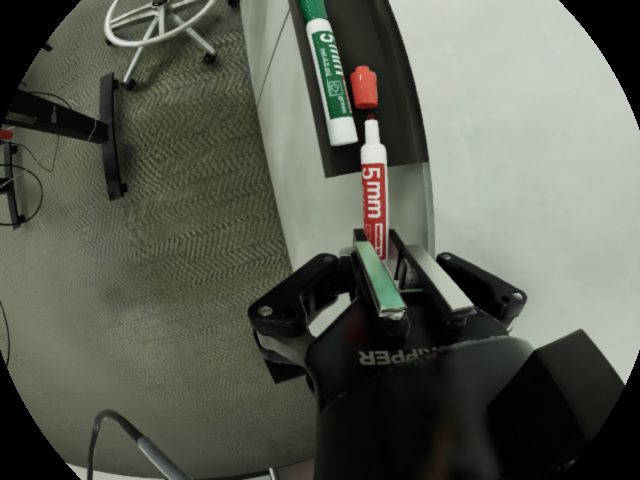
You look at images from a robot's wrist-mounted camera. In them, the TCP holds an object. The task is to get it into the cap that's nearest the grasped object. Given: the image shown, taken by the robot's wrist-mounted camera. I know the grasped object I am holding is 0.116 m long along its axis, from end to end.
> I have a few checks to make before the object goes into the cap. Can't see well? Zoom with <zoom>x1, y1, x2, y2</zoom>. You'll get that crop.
<zoom>310, 90, 410, 190</zoom>
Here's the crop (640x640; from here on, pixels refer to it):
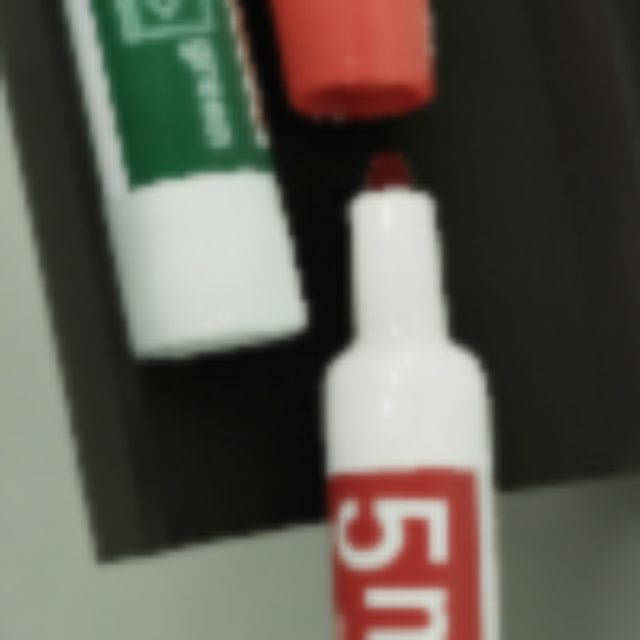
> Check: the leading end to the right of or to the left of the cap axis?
Right
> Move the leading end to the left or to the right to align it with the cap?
Left
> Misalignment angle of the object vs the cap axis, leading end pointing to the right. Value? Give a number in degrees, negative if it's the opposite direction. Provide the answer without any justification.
0.4
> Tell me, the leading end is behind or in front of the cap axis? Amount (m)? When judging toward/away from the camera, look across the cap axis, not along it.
Hard to tell from this view: probably between 0.007 m in front and 0.005 m behind. A closer look or another angle would help.
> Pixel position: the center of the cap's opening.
(361, 101)
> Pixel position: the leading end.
(387, 155)
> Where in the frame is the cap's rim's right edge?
(424, 98)
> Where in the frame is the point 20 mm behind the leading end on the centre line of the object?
(401, 334)
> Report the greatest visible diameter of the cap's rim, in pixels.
125
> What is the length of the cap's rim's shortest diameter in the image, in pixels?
32
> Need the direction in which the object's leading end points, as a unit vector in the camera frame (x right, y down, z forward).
[-0.06, -0.97, -0.25]
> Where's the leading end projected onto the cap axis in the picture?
(367, 159)
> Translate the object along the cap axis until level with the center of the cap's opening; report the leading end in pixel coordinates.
(381, 95)
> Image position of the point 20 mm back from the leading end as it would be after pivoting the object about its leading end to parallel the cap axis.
(403, 335)
